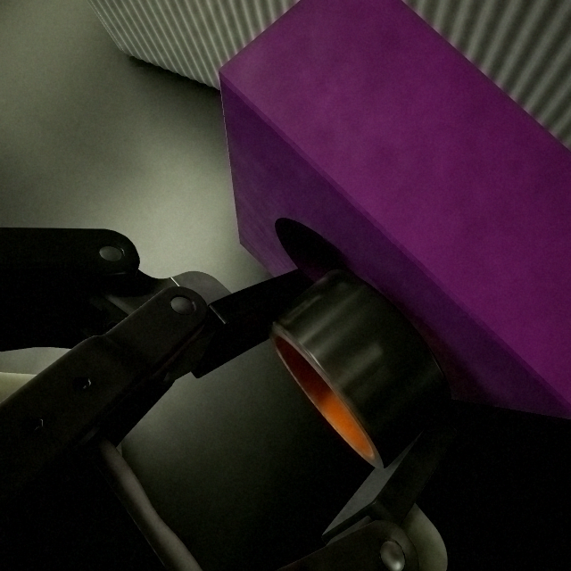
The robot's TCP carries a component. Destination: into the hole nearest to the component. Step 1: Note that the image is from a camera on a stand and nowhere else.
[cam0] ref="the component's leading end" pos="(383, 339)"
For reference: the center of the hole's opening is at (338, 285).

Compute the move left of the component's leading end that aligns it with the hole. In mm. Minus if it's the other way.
+19
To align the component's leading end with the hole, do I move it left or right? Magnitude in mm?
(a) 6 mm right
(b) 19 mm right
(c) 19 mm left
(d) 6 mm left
c
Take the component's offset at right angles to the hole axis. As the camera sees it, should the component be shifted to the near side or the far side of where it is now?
the far side
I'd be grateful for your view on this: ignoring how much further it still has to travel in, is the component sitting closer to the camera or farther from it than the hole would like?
closer
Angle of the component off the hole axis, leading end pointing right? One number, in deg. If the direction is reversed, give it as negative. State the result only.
+7
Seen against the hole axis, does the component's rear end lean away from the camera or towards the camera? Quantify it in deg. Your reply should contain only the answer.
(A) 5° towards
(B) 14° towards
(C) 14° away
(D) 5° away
A
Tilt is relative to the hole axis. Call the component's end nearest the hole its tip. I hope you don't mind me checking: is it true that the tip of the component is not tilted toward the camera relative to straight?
Yes
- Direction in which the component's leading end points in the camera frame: [0.78, -0.58, 0.23]
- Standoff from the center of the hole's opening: 4 mm
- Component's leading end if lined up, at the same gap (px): (328, 295)
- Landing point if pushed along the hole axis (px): (394, 327)
